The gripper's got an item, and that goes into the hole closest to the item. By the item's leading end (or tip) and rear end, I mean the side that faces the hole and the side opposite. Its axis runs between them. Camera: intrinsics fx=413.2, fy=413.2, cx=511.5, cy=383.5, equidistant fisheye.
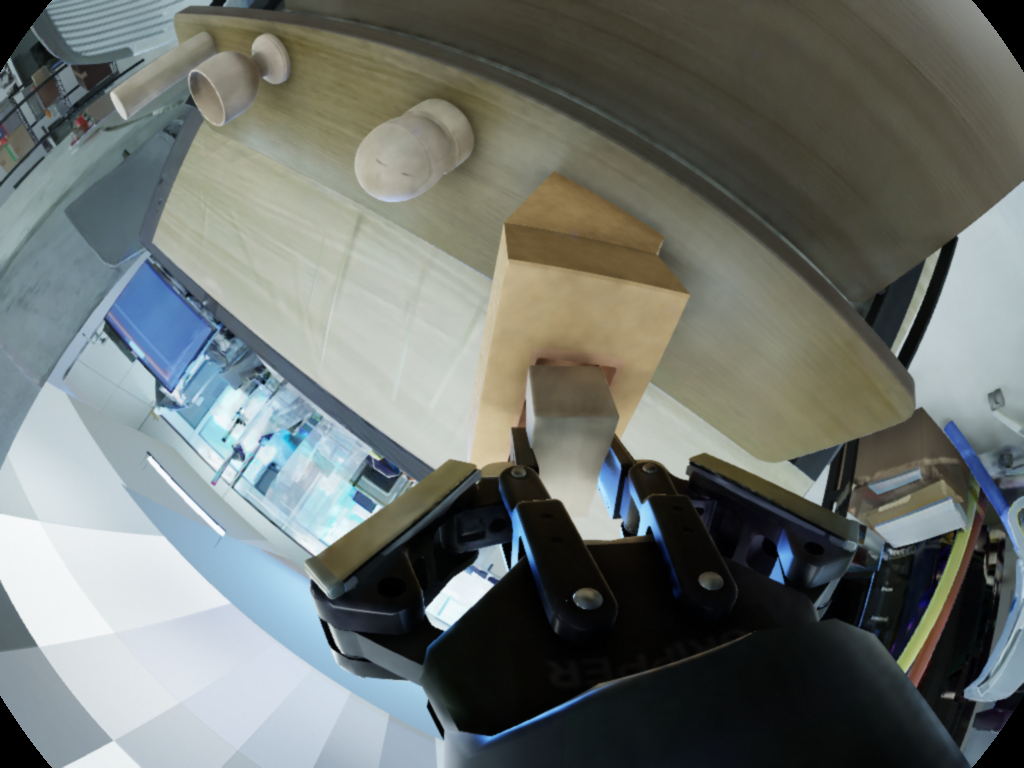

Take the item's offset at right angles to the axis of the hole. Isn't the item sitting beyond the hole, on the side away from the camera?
No
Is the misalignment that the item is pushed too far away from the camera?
No
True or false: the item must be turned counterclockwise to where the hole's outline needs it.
False
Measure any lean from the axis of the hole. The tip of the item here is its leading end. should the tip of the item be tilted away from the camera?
no
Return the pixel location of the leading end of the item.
(556, 422)
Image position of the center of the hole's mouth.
(557, 420)
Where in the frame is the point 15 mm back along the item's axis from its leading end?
(560, 448)
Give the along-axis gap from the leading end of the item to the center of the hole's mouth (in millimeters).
6
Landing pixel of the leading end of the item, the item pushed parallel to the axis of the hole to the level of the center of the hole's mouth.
(554, 412)
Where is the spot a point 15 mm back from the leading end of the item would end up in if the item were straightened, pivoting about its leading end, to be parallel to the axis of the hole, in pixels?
(560, 449)
